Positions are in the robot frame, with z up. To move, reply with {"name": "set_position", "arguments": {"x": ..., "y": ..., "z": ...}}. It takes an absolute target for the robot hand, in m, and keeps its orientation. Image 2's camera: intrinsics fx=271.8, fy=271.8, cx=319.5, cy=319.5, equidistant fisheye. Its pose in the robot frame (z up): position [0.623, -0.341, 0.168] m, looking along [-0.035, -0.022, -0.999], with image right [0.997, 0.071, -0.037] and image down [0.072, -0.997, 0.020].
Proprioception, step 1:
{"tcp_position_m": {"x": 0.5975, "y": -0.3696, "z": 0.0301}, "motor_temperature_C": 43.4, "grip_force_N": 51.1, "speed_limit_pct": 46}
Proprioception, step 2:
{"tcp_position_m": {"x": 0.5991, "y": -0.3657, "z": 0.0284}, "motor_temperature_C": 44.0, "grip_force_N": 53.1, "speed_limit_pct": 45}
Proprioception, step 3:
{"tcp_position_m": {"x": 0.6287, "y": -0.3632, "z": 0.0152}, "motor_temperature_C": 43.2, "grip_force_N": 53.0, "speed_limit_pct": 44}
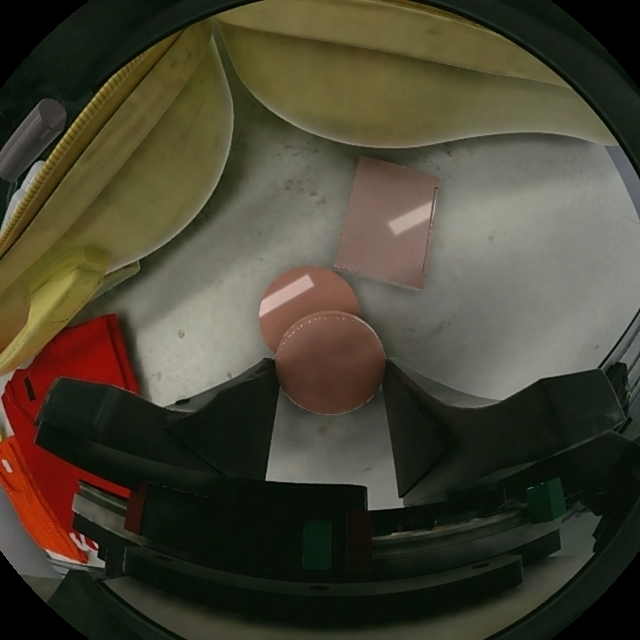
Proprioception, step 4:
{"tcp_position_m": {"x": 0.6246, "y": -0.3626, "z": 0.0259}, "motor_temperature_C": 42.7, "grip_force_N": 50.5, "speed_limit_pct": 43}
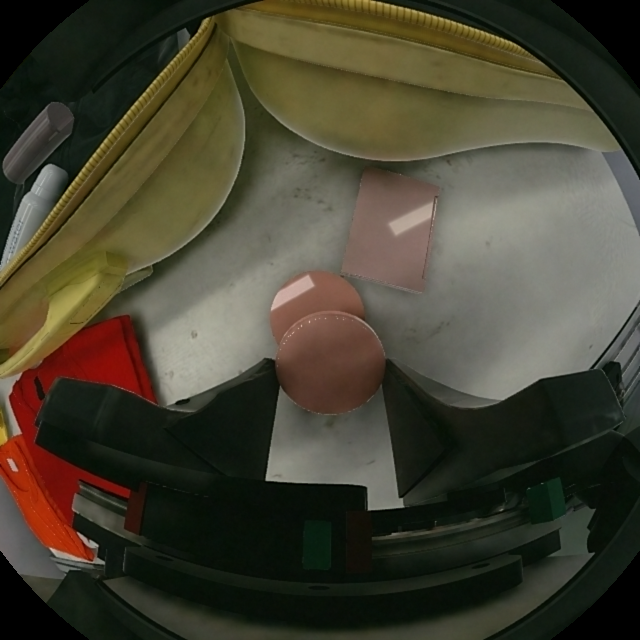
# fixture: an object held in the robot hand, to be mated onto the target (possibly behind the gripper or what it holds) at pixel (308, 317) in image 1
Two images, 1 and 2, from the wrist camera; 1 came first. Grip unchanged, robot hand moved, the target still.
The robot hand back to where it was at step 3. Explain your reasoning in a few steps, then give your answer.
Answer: Now at {"x": 0.6246, "y": -0.3626, "z": 0.0259}
Move by {"x": 0.0041, "y": -0.0006, "z": -0.0107}
x: 0.6246 + 0.0041 = 0.6287
y: -0.3626 - 0.0006 = -0.3632
z: 0.0259 - 0.0107 = 0.0152
Answer: {"name": "set_position", "arguments": {"x": 0.6287, "y": -0.3632, "z": 0.0152}}
